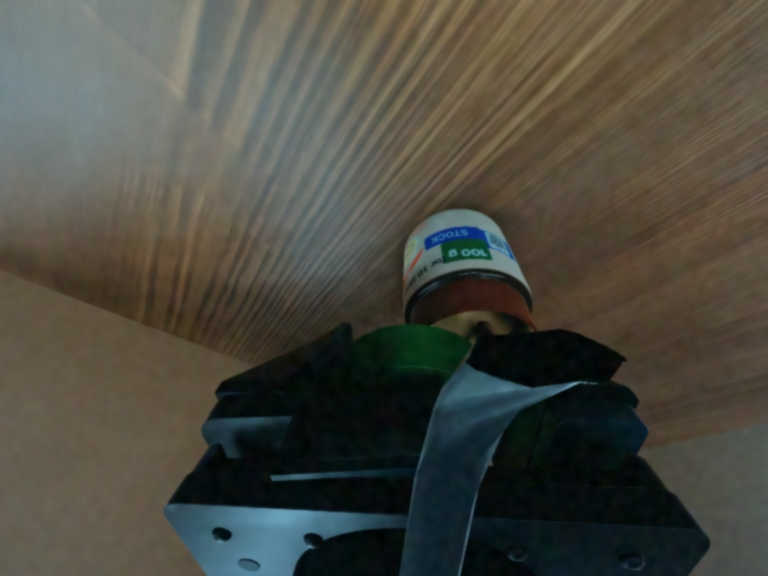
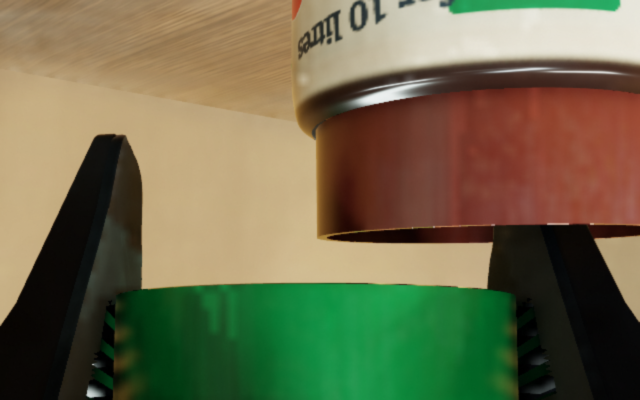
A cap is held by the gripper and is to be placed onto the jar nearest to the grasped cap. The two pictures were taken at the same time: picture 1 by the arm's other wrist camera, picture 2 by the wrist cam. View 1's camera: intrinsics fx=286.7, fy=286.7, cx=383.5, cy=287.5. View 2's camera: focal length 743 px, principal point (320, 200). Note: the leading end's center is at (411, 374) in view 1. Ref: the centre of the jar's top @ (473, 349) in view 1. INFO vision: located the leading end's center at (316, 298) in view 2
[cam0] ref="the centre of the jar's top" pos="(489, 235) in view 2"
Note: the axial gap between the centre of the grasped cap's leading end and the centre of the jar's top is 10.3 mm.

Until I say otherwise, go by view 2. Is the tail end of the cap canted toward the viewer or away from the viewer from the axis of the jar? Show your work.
If it were straight, the cap would be seen about 92° from end-on
It's seen about 86° from end-on
Its tail end leans 92 - 86 = 6° toward the viewer, so its leading end points away from the viewer
So: Toward
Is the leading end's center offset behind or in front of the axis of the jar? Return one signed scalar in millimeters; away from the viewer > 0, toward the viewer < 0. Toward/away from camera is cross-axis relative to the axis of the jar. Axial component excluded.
0.3
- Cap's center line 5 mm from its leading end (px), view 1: (411, 383)
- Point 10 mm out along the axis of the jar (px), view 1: (477, 368)
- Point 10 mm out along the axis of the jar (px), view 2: (492, 295)
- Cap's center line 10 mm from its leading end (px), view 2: (316, 357)
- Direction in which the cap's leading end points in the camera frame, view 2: [0.00, -0.98, 0.19]
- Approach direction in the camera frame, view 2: [-0.01, -0.99, 0.10]
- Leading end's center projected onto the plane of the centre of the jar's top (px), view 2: (315, 238)
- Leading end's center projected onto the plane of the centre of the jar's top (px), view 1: (411, 355)
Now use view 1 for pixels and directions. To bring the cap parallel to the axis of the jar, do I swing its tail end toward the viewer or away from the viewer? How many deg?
Away, 5 deg
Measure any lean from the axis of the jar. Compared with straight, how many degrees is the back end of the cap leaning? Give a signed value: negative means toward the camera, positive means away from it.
-5°
